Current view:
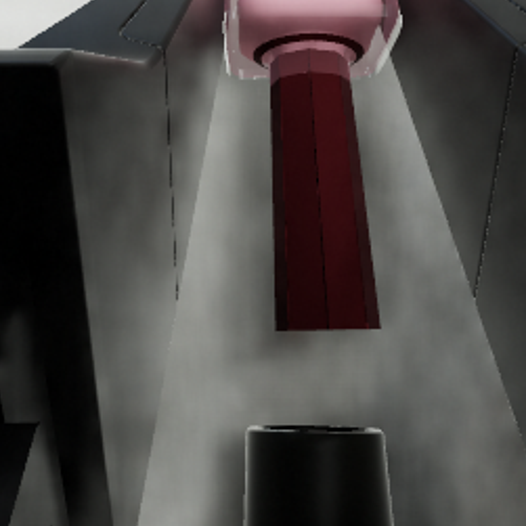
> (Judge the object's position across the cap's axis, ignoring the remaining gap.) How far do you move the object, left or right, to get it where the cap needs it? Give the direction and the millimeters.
2.2 mm left

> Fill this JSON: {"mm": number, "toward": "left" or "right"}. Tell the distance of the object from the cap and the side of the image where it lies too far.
{"mm": 2.2, "toward": "right"}

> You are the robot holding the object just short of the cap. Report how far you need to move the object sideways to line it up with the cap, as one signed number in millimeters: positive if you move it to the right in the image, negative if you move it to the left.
-2.2 mm

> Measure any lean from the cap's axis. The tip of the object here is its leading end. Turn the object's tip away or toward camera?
toward

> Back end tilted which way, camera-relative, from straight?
Toward the camera.
